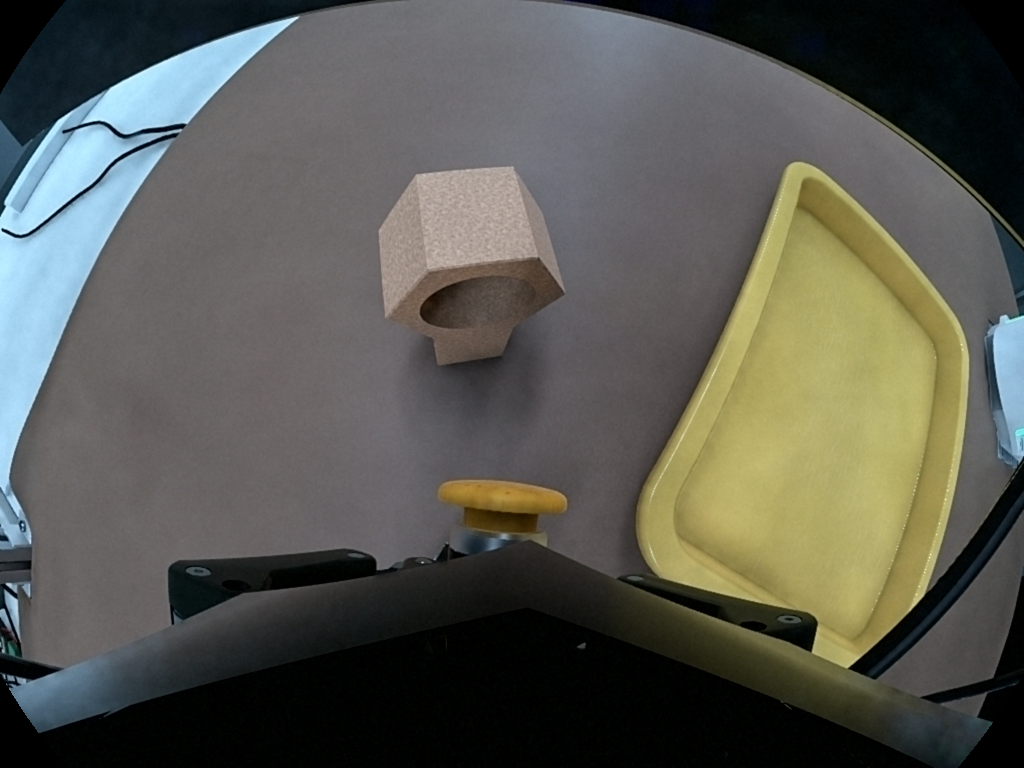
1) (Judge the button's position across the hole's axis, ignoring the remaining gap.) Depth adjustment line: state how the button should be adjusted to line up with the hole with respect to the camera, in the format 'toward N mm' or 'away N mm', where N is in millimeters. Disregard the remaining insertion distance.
away 13.6 mm
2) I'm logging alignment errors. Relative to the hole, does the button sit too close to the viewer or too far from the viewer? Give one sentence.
It sits too close to the viewer.
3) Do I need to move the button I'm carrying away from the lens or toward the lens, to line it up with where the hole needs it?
I need to move it away from the lens.
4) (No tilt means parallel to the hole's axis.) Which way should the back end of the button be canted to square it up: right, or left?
It should be canted right.
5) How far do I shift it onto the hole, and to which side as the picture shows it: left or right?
2.7 mm to the right
